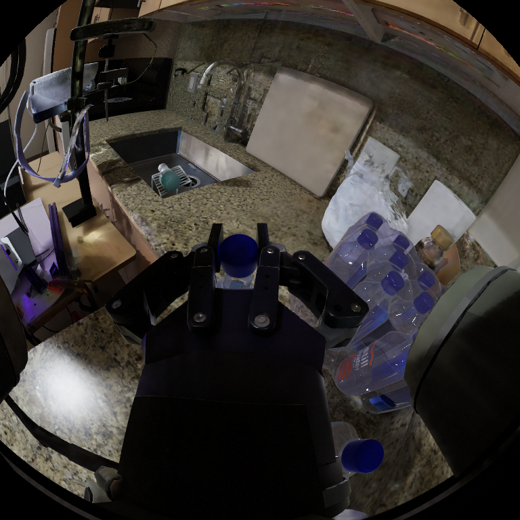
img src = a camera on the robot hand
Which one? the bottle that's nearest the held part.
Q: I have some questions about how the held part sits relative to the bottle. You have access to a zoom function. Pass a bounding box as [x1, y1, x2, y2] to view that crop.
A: [170, 210, 270, 310]
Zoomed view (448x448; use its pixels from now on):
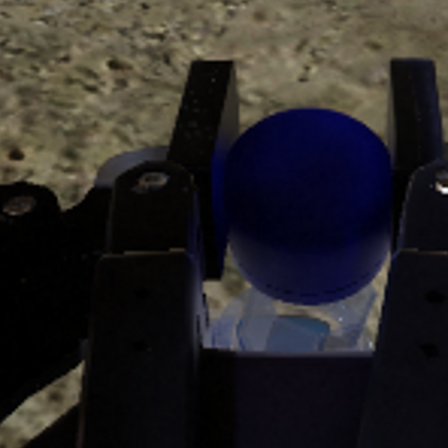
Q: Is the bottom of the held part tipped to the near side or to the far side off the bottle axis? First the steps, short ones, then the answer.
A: Bottom at (309, 235)
20 mm back along its center line: (308, 168)
If it were straight, that would be at (335, 157)
The difference has a component of 16.2 px to the near side
At about 4.2 px/mm, that's 16.2 / 4.2 = 3.9 mm
Its back end leans asin(3.9 / 20) = 11° that way, so its bottom points to the far side
Answer: far side
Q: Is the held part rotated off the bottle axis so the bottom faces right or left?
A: right
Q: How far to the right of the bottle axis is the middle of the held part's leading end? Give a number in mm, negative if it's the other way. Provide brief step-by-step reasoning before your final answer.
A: Bottom at (309, 235), bottle at (316, 287)
Gap along the axis ≈ 12.2 mm
Pushed straight on, it lands at (296, 276)
Its miss has a component of 22.6 px left
Scale that way ≈ 5.32 px/mm
Offset = 22.6 / 5.32 = 4.2 mm
Answer: -4.2
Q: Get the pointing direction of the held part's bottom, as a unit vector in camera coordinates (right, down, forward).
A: [-0.07, 0.55, 0.83]
